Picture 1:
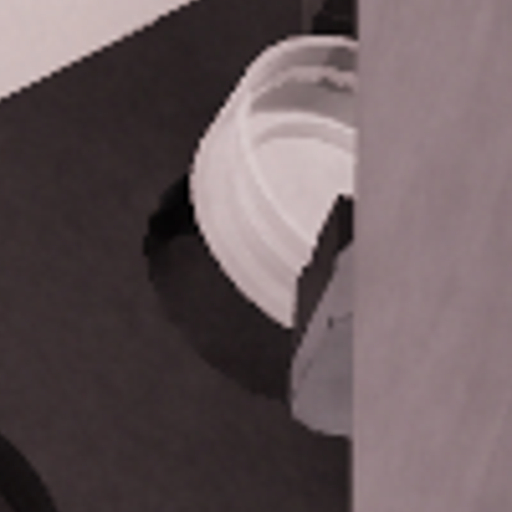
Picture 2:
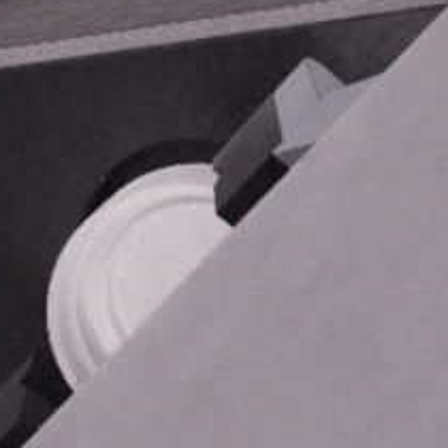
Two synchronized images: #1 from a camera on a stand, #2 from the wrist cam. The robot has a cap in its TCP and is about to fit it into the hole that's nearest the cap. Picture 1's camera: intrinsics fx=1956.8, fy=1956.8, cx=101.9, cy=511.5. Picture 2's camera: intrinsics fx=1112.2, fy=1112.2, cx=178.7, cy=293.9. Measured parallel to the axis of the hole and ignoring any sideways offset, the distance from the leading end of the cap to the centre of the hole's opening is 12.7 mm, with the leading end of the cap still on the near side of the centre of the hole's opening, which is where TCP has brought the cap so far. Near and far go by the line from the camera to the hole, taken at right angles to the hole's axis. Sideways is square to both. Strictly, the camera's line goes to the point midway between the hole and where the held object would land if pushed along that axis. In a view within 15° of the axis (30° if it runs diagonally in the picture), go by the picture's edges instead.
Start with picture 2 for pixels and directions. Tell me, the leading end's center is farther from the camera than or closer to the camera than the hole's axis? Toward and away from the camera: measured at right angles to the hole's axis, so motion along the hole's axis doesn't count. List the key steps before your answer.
Picture 2: leading end at (203, 290), hole at (197, 260)
Picture 1: leading end at (320, 228), hole at (277, 282)
Let g be the gap along the axis, d the offset away from picture 2's camera, and s the offset to the right in picture 2
s ≈ 2.2 mm
In picture 2 it looks 2.9 mm out along the axis: 0.36 g + 0.93 d - 0.02 s = 2.9
In picture 1 it looks 7.3 mm out along the axis: 0.72 g + 0.45 d - 0.52 s = 7.3
Solving: g = 12.9 mm, d = -1.8 mm
Answer: Closer
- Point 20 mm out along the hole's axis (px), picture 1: (367, 174)
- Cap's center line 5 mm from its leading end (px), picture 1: (344, 200)
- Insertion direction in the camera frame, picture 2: [0.16, -0.36, 0.92]
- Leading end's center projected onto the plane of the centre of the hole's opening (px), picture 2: (217, 255)
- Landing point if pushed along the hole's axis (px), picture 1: (265, 294)
